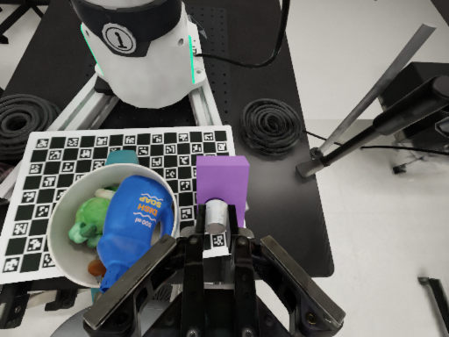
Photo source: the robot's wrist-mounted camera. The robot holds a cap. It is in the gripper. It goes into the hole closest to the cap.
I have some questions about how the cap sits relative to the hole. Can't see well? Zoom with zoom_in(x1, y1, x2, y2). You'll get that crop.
zoom_in(160, 140, 270, 250)
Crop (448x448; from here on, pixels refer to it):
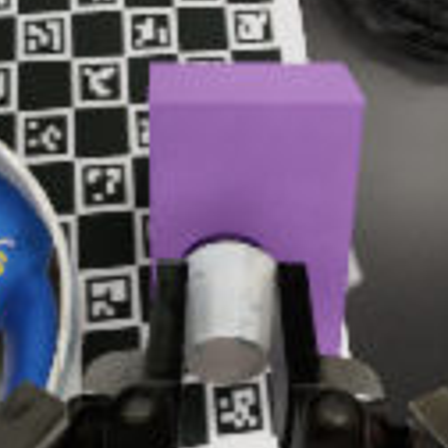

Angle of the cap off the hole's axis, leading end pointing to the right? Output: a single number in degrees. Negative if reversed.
6

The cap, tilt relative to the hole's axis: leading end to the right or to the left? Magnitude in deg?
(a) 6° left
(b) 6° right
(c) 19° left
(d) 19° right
b

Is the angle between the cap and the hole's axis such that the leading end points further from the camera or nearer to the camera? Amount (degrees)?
15° nearer

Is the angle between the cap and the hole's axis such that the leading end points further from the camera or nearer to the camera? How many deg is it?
15° nearer

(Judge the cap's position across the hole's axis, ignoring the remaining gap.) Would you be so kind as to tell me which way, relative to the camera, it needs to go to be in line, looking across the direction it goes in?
Away from the camera
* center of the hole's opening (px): [224, 275]
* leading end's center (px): [228, 275]
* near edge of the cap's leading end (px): [223, 240]
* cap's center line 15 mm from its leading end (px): [227, 327]
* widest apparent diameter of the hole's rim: 99 px
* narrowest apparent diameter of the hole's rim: 83 px
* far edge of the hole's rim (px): [229, 316]
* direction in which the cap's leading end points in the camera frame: [-0.02, -0.63, 0.78]
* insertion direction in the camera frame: [-0.11, -0.40, 0.91]
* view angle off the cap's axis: 50°
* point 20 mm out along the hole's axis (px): [229, 322]
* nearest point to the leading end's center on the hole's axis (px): [230, 326]
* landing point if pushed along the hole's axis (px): [222, 228]
